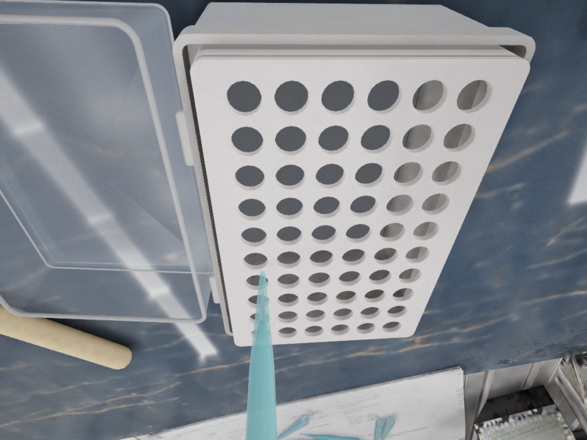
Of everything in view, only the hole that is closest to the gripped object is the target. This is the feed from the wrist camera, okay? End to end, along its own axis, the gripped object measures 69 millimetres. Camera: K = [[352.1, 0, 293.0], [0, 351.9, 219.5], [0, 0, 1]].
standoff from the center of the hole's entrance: 3 mm
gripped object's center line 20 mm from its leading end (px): [262, 327]
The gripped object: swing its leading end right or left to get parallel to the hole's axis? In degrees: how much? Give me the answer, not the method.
1 degree left
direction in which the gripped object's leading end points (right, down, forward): [-0.06, -0.64, 0.76]
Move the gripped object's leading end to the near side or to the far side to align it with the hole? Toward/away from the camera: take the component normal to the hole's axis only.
near side
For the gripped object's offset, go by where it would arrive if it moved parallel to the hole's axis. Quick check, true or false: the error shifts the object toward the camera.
False
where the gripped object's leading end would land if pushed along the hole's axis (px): [262, 266]
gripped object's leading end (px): [262, 272]
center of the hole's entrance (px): [255, 261]
